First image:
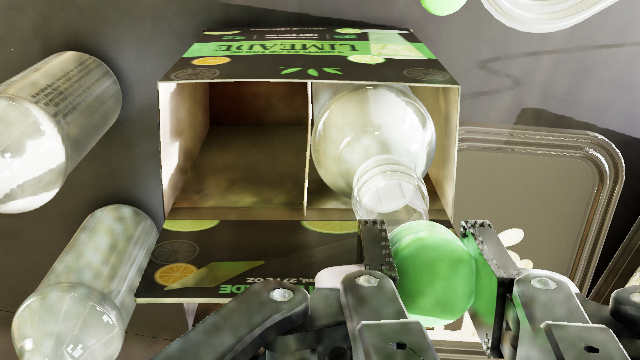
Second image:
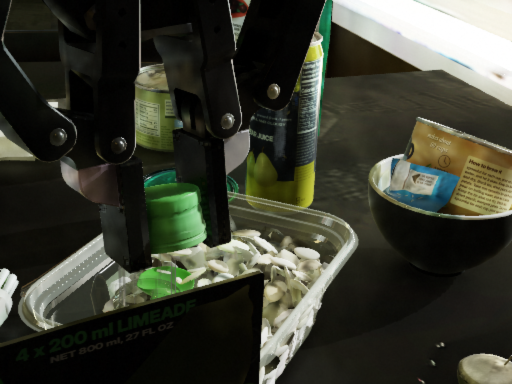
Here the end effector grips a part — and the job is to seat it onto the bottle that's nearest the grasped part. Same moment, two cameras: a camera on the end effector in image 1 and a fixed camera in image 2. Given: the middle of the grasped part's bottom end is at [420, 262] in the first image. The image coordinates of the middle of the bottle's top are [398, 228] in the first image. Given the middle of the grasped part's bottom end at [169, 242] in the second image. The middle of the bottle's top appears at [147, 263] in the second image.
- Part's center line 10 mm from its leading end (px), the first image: [426, 273]
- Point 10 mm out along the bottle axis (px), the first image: [403, 246]
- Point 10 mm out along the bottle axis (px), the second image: [146, 237]
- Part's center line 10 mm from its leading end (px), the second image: [164, 213]
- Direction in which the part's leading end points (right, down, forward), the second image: [0.14, 0.96, 0.22]
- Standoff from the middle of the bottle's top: 9.4 mm
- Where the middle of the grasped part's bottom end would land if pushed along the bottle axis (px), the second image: [169, 266]
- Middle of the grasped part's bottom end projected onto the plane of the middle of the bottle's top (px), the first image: [414, 245]
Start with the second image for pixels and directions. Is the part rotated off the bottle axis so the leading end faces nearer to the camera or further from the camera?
Nearer
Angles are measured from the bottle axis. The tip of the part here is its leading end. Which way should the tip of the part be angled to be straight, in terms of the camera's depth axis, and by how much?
Away from the camera, 13°
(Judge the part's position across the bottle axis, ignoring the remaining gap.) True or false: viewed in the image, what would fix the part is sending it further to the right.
False
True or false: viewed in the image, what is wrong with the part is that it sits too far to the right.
True
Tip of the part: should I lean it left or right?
Left.
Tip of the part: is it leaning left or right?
Right.
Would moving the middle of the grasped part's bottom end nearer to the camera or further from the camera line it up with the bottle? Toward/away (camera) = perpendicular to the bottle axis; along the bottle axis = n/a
Further
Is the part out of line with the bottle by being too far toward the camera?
Yes
